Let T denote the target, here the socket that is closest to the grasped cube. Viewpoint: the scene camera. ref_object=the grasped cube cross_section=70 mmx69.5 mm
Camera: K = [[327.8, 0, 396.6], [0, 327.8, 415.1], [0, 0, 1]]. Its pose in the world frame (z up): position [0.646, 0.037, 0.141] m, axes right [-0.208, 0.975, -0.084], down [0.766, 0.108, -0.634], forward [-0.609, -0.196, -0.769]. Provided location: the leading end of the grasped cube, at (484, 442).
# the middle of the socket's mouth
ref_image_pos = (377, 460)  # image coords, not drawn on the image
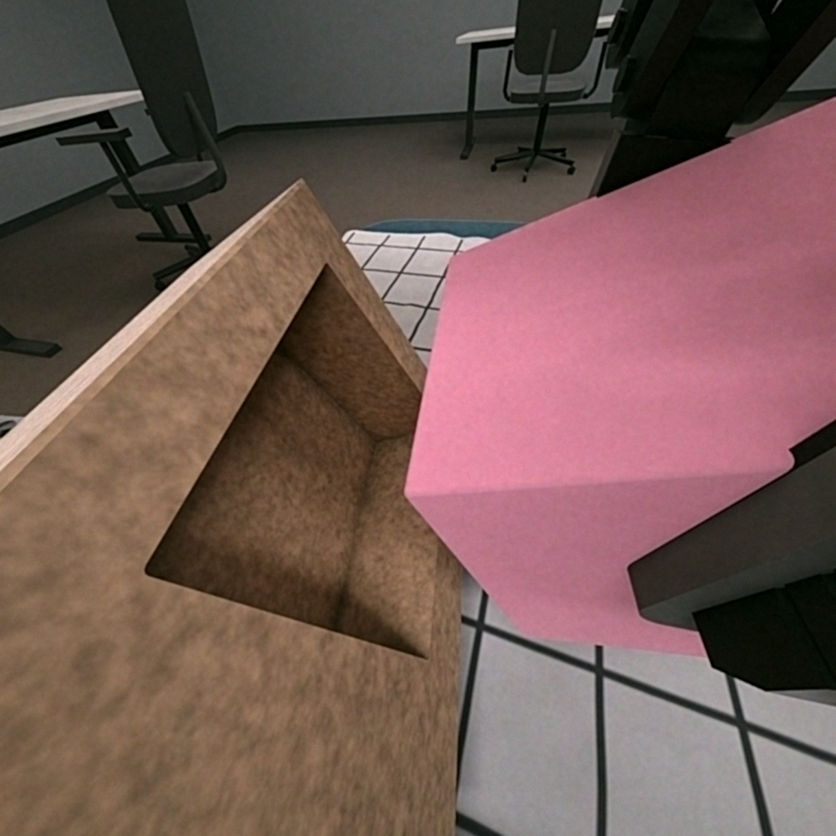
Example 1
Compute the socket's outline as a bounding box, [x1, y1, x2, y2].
[140, 261, 446, 660]

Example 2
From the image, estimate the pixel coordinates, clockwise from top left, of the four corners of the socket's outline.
(326, 261), (446, 428), (428, 660), (140, 573)

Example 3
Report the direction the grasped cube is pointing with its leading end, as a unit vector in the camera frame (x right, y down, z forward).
[-0.88, 0.18, 0.45]

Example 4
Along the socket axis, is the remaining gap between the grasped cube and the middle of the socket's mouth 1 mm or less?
no

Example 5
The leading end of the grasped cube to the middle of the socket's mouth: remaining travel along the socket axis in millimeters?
21.7 mm

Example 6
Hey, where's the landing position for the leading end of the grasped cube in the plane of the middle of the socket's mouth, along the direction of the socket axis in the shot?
(410, 455)

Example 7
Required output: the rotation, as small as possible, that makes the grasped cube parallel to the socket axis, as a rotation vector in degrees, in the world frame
[4, 0, 0]

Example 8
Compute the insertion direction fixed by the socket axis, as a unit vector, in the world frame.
[0.05, -0.90, -0.44]

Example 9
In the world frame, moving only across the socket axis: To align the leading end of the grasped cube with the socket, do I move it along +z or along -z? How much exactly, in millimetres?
12.6 mm +z

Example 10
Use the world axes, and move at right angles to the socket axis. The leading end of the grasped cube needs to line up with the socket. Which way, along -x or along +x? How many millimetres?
10.4 mm +x

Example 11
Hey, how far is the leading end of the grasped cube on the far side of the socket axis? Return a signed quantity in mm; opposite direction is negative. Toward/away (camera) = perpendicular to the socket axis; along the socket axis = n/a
17.2

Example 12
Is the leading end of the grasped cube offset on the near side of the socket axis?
no

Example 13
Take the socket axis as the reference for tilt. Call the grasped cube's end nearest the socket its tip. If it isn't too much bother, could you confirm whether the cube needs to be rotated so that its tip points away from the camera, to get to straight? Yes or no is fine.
Yes

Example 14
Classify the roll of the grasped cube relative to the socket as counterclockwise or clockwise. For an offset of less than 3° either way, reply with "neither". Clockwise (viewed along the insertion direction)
clockwise

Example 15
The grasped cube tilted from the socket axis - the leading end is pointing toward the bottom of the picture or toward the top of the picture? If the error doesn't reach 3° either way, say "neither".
neither
